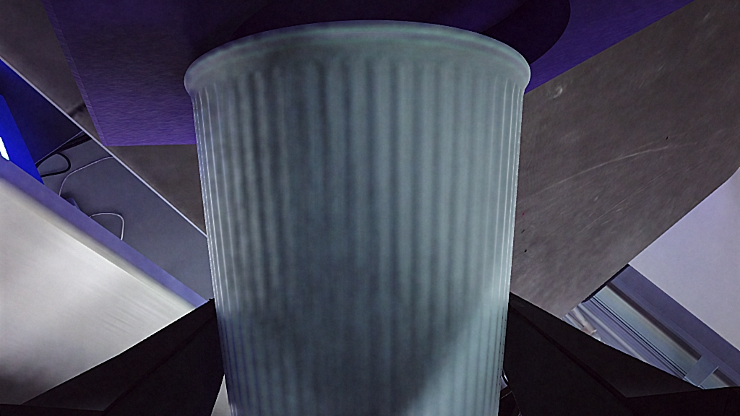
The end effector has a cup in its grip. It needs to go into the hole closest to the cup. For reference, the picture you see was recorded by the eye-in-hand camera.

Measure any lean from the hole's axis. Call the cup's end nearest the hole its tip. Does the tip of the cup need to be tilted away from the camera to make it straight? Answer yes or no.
yes

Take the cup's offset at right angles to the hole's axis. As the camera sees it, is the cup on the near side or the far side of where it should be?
the near side

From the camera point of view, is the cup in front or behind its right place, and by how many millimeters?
In front, 6.5 mm

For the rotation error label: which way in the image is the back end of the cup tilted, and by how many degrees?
Left, 6°

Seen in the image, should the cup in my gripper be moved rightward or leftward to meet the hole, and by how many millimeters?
Rightward, 9.9 mm

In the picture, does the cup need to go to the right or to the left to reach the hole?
It needs to go to the right.

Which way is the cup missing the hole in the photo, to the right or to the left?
It's missing it to the left.
